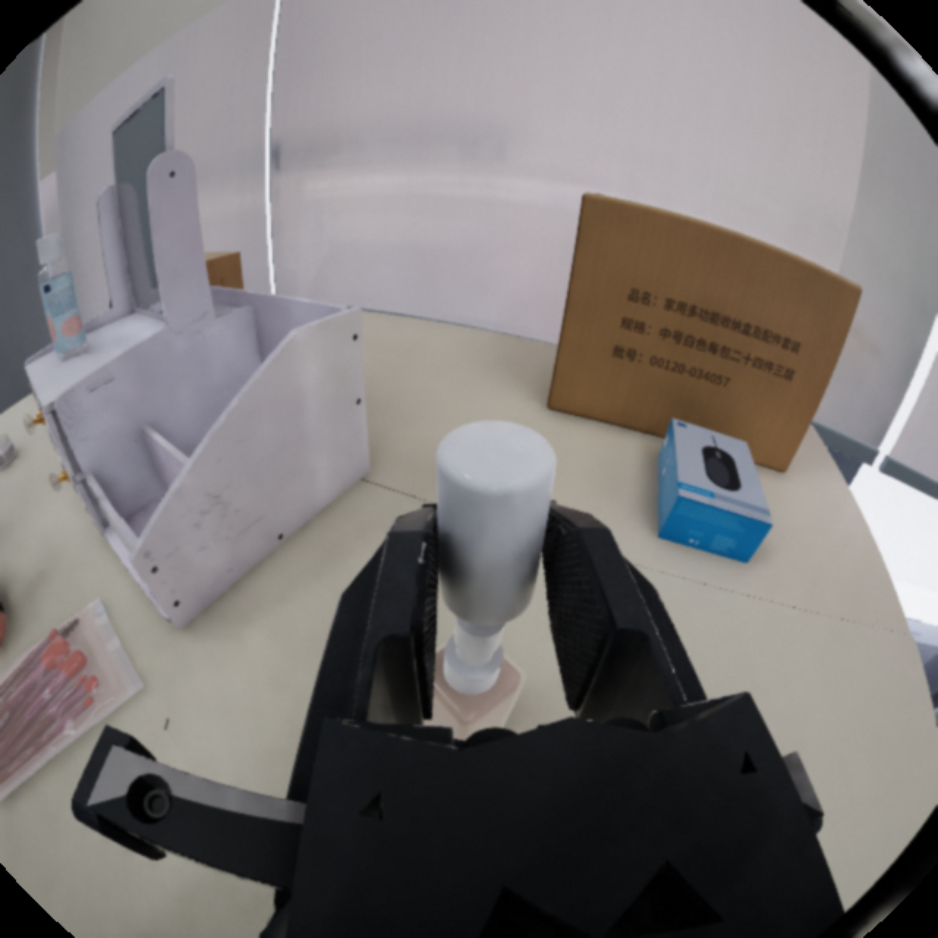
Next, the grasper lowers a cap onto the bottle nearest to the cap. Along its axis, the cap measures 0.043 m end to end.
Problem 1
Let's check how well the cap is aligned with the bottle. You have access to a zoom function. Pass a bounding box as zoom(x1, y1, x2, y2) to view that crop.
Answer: zoom(390, 420, 660, 690)
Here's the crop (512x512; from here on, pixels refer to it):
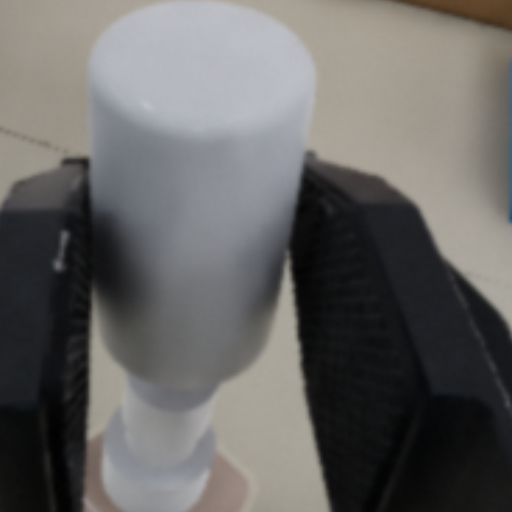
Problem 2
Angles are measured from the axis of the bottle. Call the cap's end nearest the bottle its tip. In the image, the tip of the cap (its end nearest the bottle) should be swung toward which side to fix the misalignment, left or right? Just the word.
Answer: left
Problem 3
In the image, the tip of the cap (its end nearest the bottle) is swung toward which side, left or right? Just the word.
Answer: right
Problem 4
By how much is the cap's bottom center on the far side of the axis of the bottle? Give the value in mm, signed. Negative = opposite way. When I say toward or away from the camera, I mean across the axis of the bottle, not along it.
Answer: -2.1
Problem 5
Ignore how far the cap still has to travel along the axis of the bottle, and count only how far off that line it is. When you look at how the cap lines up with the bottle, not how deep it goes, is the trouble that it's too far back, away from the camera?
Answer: No
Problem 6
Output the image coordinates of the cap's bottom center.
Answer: [184, 316]
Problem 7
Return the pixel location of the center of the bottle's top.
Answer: [174, 368]
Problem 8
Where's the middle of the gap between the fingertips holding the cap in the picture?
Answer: [185, 170]
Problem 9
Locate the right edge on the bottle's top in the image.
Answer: [221, 376]
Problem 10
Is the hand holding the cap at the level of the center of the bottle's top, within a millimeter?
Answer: no
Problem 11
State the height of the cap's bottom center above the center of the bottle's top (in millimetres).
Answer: 16.4
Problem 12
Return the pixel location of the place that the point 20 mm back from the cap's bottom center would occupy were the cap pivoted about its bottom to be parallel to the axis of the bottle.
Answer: [202, 214]
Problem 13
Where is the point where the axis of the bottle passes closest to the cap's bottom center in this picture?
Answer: [186, 303]
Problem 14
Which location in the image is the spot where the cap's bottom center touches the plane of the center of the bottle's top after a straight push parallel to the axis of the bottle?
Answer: [172, 380]
